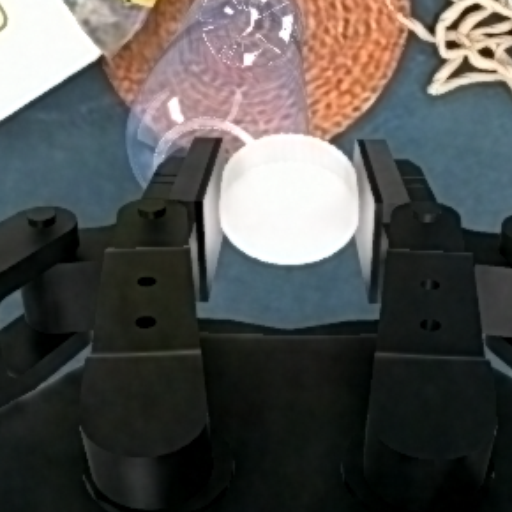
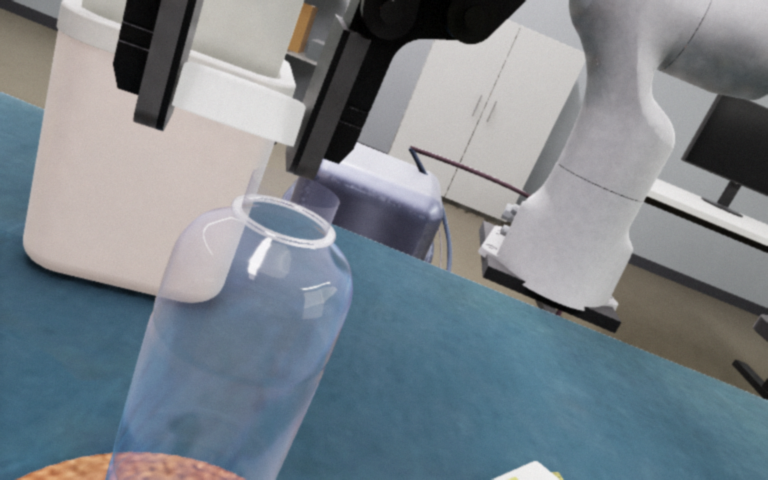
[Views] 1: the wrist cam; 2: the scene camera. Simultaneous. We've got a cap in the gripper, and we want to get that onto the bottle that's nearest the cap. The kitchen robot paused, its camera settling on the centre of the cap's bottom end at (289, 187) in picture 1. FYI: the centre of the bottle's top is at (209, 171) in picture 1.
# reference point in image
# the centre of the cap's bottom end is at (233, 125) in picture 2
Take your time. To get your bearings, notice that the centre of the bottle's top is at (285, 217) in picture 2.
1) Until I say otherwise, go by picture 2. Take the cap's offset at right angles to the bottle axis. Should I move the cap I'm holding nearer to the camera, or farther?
I should move it farther.
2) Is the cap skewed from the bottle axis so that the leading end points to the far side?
no
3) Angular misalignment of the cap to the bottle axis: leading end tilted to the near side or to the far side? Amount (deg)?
near side, 12 degrees
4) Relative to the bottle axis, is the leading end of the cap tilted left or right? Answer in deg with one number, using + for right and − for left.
+1
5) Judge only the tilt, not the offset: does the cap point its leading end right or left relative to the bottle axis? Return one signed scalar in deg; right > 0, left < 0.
+1
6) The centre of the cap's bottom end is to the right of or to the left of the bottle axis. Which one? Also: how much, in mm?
left, 20 mm
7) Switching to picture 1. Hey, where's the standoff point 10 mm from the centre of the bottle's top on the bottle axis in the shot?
(205, 189)
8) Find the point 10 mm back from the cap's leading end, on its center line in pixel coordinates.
(289, 217)
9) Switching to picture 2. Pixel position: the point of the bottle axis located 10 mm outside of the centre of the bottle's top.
(297, 186)
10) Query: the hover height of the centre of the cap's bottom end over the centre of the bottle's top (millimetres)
23 mm
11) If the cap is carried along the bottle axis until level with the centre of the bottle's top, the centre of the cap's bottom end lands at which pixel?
(208, 206)
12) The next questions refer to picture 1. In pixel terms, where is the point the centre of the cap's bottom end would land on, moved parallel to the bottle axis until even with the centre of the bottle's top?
(289, 145)
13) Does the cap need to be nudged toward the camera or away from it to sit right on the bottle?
Away from it
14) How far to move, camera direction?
10 mm away from the camera.
